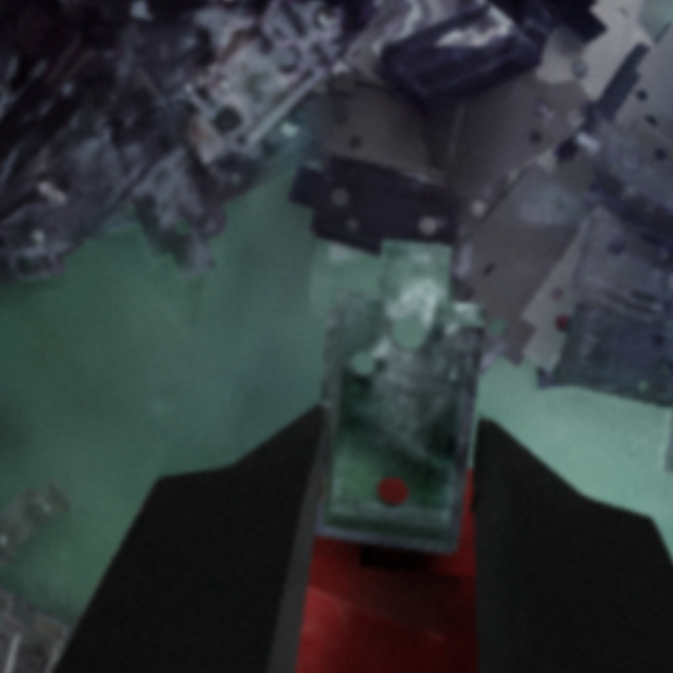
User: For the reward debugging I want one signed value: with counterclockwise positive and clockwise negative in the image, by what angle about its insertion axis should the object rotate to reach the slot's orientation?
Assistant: 9°

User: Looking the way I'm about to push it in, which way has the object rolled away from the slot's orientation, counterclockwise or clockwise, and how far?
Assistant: Clockwise, 9°.

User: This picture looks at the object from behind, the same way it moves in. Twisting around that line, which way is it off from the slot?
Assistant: Clockwise.

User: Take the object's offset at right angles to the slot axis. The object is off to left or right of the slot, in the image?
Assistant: Left

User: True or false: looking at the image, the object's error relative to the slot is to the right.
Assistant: False

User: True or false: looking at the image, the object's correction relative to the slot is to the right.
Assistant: True

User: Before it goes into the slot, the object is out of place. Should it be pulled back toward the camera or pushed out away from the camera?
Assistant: Pushed out

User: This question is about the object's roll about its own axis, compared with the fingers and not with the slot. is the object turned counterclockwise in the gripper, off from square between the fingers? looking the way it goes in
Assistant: no
